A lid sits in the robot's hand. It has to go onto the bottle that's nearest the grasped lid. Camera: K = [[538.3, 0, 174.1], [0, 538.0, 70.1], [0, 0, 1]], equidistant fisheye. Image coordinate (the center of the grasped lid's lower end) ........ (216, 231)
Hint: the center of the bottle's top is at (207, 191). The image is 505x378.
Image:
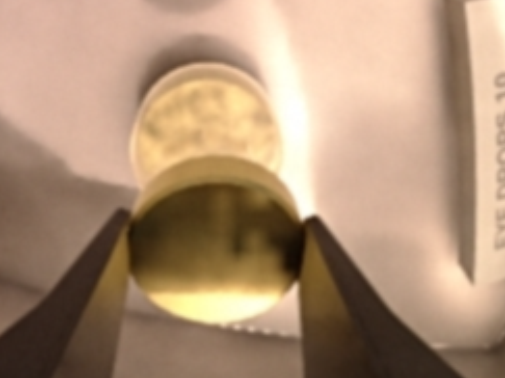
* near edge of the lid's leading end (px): (215, 154)
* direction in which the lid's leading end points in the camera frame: [0.07, -0.28, 0.96]
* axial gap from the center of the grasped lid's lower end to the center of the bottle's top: 28.2 mm
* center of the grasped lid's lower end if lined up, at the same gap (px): (206, 249)
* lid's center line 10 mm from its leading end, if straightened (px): (216, 257)
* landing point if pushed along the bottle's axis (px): (214, 174)
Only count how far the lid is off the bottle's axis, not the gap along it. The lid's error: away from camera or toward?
Toward the camera.
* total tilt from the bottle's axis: 2°
